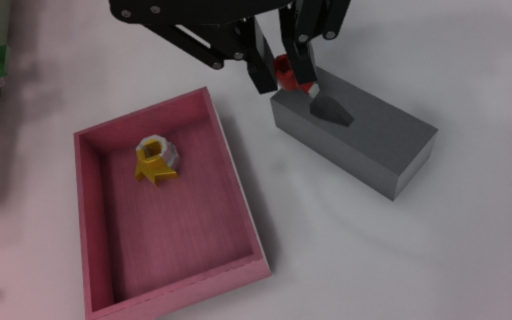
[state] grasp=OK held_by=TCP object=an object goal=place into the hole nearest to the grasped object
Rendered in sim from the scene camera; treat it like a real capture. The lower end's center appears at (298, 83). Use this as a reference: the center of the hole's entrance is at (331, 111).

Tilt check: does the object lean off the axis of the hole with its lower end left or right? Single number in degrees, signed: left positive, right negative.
-8
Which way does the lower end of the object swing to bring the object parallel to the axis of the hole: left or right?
left
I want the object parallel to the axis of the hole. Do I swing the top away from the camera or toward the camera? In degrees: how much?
17 degrees away
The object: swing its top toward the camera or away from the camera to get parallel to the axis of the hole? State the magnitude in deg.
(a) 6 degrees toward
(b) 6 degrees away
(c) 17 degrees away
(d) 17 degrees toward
c
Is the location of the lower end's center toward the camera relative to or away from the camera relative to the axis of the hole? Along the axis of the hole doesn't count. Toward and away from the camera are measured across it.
away
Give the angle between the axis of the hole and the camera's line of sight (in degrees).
38
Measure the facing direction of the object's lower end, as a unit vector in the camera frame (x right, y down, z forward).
[0.30, 0.24, 0.92]
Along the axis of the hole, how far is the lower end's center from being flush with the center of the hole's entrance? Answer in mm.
9.1 mm
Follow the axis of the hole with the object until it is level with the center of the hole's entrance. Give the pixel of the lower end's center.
(300, 96)
